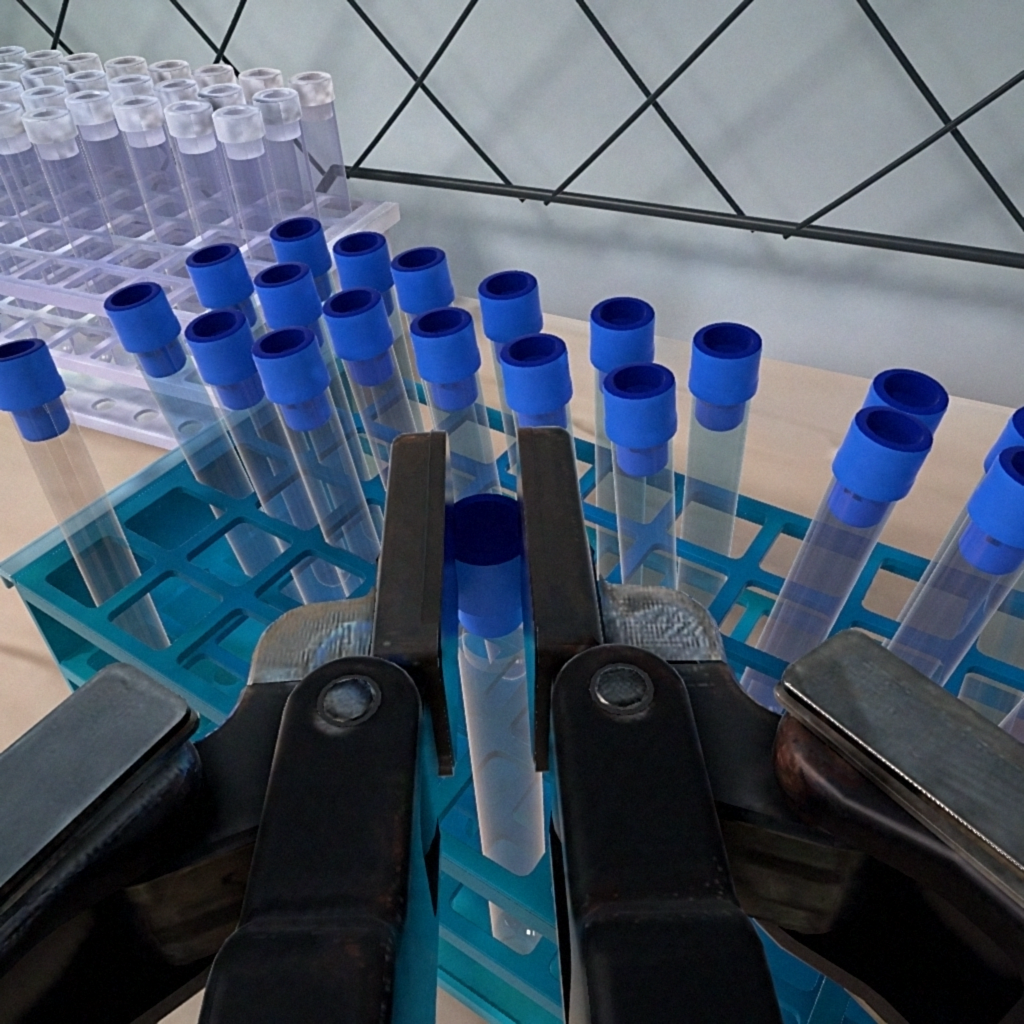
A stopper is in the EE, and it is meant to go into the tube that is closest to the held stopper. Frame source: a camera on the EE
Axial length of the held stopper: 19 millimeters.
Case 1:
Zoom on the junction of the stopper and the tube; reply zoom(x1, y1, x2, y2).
zoom(370, 490, 610, 730)
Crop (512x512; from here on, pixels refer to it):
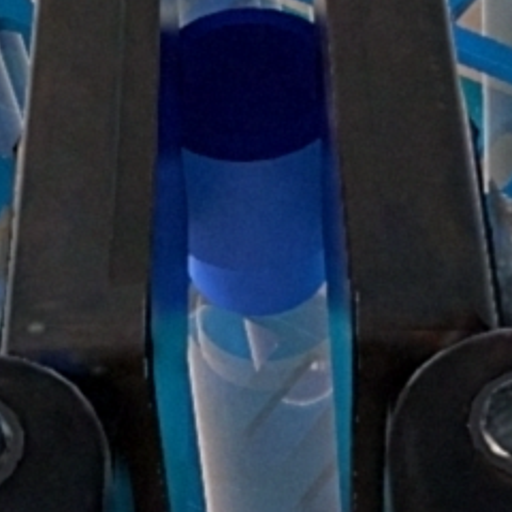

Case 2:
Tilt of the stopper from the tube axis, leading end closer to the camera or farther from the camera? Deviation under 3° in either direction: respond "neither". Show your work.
Leading end at (261, 264)
10 mm back along its center line: (254, 171)
If it were straight, that would be at (252, 160)
The difference has a component of 11.2 px closer to the camera
At about 10.67 px/mm, that's 11.2 / 10.67 = 1.0 mm
Its upper end leans asin(1.0 / 10) = 6° that way, so its leading end points farther from the camera
Final answer: Farther

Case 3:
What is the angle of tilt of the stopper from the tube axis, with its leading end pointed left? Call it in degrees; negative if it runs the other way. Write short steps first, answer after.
Leading end at (261, 264)
10 mm back along its center line: (254, 171)
If it were straight, that would be at (252, 160)
The difference has a component of 0.9 px right
At about 15.34 px/mm, that's 0.9 / 15.34 = 0.1 mm
Its upper end leans asin(0.1 / 10) = 1° that way, so its leading end points left
Final answer: 1

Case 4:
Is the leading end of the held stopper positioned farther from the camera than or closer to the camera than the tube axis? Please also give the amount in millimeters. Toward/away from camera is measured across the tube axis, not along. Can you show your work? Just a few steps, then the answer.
Leading end at (261, 264), tube at (269, 305)
Gap along the axis ≈ 1.2 mm
Pushed straight in, it lands at (262, 277)
Its miss has a component of 28.9 px farther from the camera
Scale that way ≈ 10.85 px/mm
Offset = 28.9 / 10.85 = 2.7 mm
Final answer: Farther, 2.7 mm
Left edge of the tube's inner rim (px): (196, 311)
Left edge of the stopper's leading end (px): (188, 270)
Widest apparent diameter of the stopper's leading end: 145 px
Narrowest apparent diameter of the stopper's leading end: 116 px
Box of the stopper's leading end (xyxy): [188, 207, 333, 324]
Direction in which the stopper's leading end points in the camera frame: [0.03, 0.69, 0.73]
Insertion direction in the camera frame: [0.04, 0.76, 0.65]
